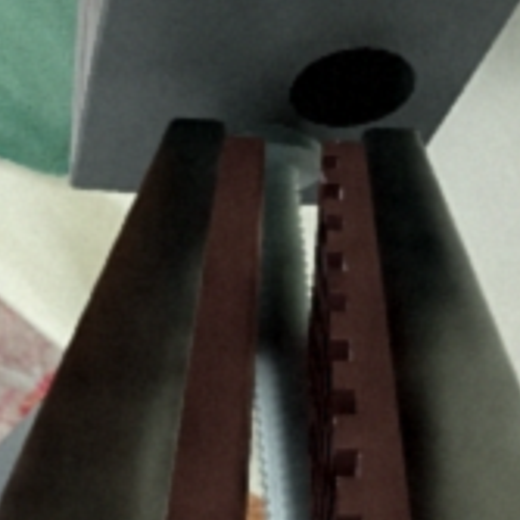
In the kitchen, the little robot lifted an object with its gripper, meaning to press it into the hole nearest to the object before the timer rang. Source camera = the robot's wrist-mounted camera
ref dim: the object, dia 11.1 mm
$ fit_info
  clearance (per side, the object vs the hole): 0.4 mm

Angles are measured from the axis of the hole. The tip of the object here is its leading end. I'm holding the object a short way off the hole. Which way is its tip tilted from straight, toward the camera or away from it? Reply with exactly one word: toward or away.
toward
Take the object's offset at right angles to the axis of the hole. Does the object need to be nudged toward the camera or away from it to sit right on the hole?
Toward it
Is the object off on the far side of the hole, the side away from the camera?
Yes
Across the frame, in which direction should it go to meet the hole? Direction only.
right
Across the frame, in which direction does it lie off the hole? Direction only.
left
